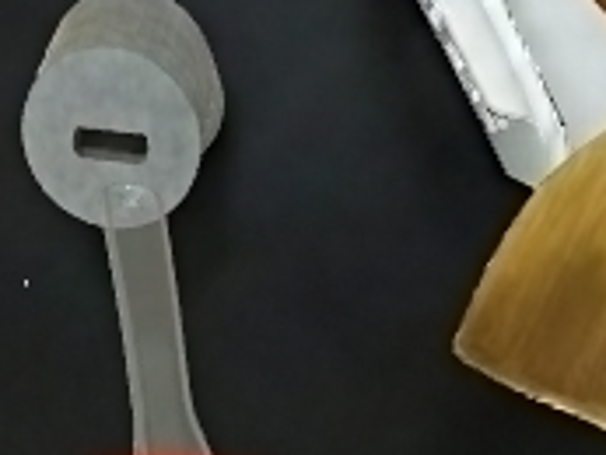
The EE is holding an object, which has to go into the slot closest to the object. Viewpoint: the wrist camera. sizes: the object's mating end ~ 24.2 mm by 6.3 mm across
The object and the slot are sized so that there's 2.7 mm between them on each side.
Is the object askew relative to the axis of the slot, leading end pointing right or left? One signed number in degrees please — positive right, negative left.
-10.5

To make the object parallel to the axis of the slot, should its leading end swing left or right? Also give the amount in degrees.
10.5° right

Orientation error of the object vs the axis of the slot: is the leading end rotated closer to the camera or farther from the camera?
farther

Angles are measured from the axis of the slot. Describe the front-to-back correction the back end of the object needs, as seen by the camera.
Leaning away from the camera

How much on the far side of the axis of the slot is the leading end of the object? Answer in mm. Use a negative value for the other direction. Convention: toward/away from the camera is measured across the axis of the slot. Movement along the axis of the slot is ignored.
4.8

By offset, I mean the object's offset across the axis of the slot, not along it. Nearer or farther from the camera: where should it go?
nearer
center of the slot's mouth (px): (110, 146)
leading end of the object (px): (127, 188)
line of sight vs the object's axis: 22.5°
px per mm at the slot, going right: 2.7
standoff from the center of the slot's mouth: 13.4 mm
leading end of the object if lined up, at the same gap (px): (103, 166)
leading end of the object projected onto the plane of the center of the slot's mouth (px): (133, 167)
